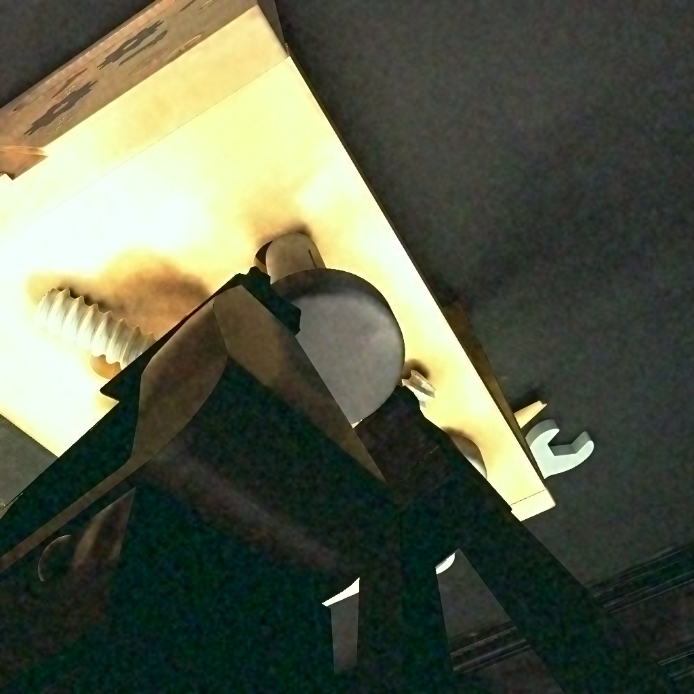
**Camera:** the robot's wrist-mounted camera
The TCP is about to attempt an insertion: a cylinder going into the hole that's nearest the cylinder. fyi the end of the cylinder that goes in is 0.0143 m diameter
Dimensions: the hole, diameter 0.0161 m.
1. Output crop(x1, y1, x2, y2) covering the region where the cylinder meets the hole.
crop(150, 180, 440, 470)
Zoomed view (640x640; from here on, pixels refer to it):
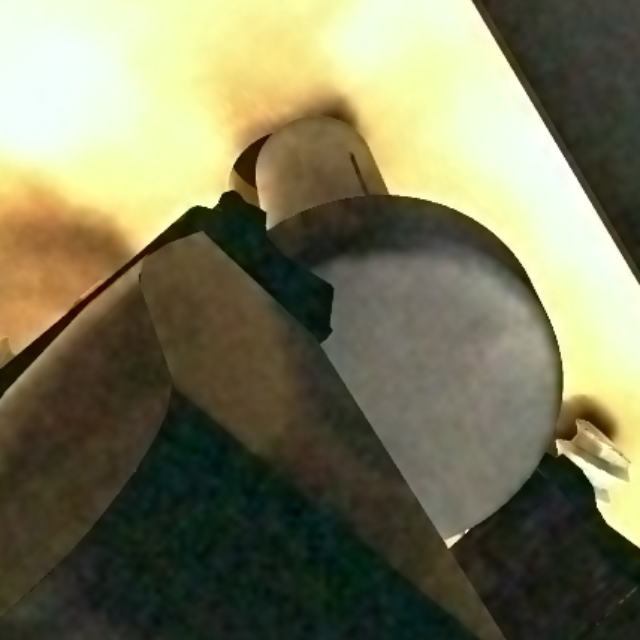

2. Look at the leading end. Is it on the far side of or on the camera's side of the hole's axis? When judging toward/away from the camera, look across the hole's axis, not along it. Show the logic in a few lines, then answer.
Leading end at (314, 171), hole at (295, 189)
Gap along the axis ≈ 1.7 mm
Pushed straight in, it lands at (313, 163)
Its miss has a component of 23.3 px towards the camera
Scale that way ≈ 7.26 px/mm
Offset = 23.3 / 7.26 = 3.2 mm
So: Camera's side

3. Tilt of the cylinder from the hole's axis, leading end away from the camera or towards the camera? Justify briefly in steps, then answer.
If it were straight, the cylinder would be seen about 31° from end-on
It's seen about 23° from end-on
Its rear end leans 31 - 23 = 8° towards the camera, so its leading end points away from the camera
So: Away

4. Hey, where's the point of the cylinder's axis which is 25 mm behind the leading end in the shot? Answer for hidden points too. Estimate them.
(342, 262)

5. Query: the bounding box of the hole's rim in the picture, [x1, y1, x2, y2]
[227, 129, 362, 245]

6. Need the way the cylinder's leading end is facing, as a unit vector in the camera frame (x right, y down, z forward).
[-0.18, -0.49, 0.85]

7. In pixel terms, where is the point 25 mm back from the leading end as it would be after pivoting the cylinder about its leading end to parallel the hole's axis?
(331, 292)

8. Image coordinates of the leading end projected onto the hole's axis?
(296, 196)
